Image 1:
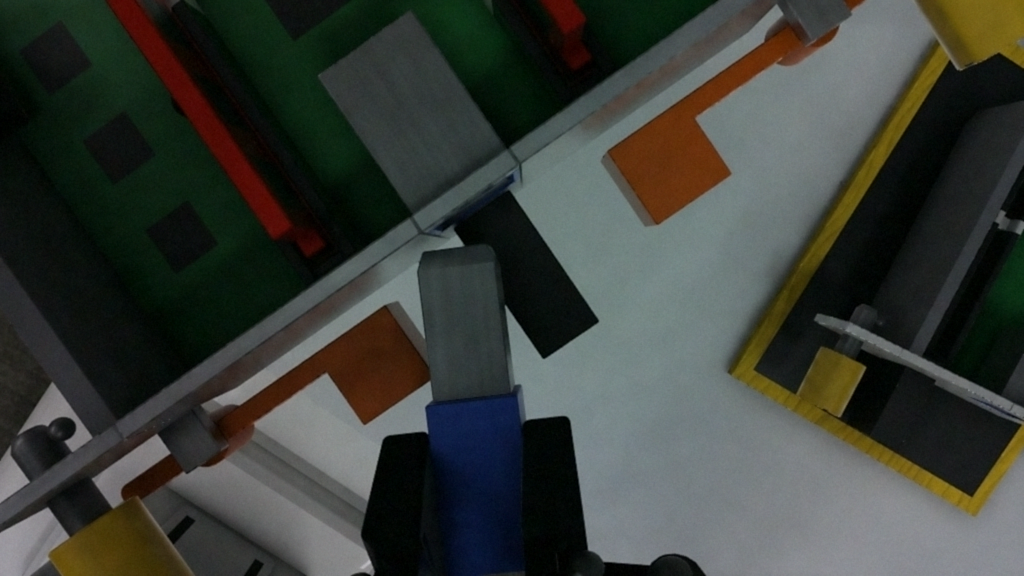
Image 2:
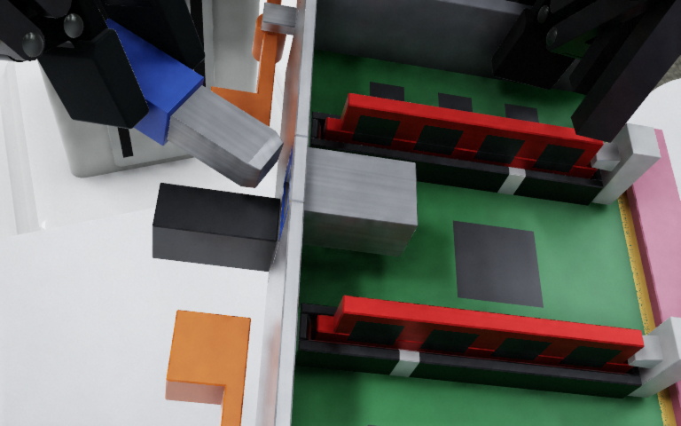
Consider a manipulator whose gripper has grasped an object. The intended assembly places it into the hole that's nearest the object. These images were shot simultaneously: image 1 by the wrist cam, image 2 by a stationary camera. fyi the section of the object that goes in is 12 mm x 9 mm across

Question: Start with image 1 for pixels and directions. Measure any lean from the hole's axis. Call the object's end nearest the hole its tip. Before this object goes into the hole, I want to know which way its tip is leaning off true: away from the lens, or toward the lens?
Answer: Away from the lens

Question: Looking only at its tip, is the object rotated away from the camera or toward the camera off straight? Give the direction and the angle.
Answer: Away from the camera, 2°

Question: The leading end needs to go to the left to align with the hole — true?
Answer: No

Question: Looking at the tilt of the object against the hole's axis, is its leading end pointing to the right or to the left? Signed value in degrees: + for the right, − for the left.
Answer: 27

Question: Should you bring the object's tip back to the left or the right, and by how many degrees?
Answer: The left, 27°

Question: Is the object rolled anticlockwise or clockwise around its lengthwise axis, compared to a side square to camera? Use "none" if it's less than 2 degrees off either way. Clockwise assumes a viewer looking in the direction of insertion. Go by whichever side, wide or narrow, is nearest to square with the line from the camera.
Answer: Anticlockwise
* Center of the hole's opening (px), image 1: (476, 203)
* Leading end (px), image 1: (457, 248)
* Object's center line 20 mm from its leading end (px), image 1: (473, 375)
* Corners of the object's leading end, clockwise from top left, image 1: (417, 251), (489, 242), (494, 245), (428, 254)
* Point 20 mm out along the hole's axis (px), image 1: (547, 308)
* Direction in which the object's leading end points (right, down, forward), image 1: [-0.12, -0.99, 0.01]
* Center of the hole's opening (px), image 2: (286, 193)
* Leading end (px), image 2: (269, 165)
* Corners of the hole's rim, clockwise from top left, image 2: (291, 155), (287, 205), (280, 230), (284, 182)
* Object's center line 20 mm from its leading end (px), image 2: (195, 119)
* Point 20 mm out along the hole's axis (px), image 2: (194, 180)
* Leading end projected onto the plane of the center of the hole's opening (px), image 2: (288, 168)
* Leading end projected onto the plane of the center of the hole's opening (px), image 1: (442, 226)
